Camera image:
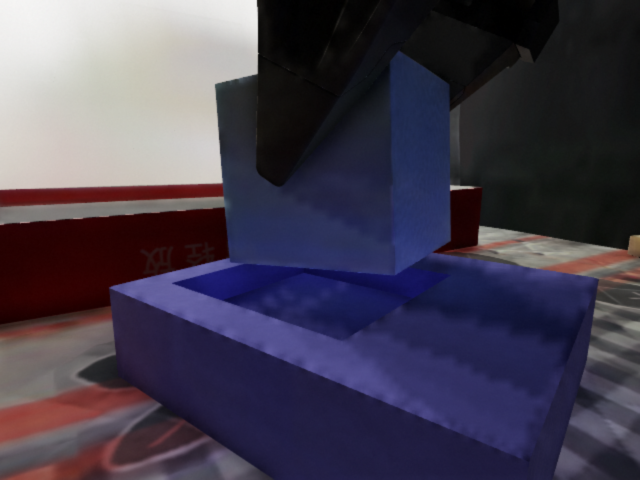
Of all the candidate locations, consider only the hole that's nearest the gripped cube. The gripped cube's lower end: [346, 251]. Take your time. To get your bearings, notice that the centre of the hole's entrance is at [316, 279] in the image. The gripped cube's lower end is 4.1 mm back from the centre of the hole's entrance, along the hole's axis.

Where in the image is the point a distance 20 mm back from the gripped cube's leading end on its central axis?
[344, 197]
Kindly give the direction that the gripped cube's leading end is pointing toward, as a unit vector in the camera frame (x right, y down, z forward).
[0.05, 0.99, 0.14]
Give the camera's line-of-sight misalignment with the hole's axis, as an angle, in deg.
73
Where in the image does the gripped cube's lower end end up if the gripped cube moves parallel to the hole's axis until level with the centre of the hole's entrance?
[346, 262]
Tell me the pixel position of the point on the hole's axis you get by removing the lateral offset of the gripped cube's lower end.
[316, 266]
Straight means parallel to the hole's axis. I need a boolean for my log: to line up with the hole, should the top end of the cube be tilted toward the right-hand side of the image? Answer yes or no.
yes
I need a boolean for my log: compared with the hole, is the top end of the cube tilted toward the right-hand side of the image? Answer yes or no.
no
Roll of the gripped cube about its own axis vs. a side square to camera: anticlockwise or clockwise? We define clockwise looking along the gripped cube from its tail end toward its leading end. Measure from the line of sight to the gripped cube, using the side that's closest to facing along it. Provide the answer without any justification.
Clockwise
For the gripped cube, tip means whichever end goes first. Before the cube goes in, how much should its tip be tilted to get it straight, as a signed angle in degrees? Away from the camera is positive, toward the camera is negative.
+3°
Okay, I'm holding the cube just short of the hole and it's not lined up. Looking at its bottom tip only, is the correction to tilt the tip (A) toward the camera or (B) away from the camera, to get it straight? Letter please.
B
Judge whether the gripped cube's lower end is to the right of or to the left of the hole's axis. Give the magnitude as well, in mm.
10.2 mm right
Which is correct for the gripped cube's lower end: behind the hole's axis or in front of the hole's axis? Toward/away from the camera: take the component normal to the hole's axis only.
Behind
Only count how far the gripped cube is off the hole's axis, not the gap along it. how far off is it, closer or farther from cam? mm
farther, 21.0 mm
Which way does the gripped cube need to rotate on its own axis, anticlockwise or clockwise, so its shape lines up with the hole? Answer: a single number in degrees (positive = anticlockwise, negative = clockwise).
-7
